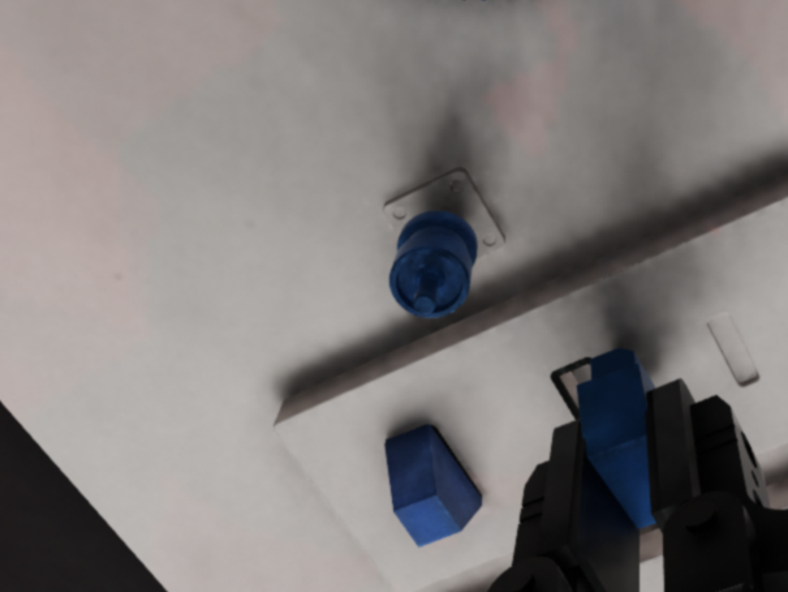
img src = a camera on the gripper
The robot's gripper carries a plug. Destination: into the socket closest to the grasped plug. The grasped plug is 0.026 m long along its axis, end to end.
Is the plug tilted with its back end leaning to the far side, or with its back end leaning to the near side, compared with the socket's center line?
Far side
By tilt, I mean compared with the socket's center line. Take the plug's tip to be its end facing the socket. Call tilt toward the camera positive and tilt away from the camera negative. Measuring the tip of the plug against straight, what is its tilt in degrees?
+9°
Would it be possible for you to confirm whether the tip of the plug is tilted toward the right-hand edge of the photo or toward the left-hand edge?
It is tilted toward the left-hand edge.
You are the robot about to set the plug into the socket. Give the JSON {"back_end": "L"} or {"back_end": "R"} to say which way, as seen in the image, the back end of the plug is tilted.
{"back_end": "R"}
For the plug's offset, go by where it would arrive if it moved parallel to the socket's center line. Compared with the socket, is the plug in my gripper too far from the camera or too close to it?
It's too close to the camera.
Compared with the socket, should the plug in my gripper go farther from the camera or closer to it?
It should go farther from the camera.
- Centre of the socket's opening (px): [601, 402]
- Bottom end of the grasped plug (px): [627, 381]
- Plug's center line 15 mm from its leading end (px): [636, 437]
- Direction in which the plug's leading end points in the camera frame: [-0.06, -0.59, 0.81]
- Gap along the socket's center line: 5.0 mm
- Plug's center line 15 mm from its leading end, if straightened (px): [632, 427]
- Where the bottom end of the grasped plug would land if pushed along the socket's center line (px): [626, 366]
